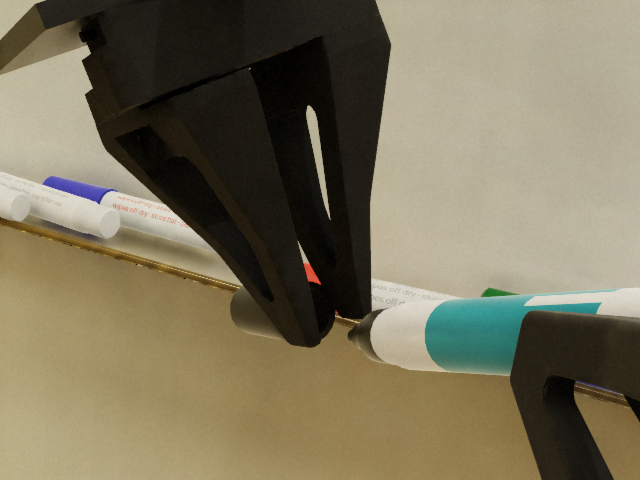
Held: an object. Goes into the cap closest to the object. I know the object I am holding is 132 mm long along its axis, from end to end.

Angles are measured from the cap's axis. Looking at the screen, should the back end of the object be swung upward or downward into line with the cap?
downward

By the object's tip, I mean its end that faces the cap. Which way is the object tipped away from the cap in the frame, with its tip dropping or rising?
dropping

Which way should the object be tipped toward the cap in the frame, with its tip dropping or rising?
rising

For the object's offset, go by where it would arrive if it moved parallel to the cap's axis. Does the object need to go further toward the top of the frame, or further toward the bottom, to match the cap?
Further toward the top

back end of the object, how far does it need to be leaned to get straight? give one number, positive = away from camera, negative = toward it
+5°

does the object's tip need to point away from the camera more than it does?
no

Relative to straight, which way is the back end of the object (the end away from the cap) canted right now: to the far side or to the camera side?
Camera side

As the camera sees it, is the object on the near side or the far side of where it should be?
the far side

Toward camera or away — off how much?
2.6 mm away from the camera.

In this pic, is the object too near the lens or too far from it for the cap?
Too far
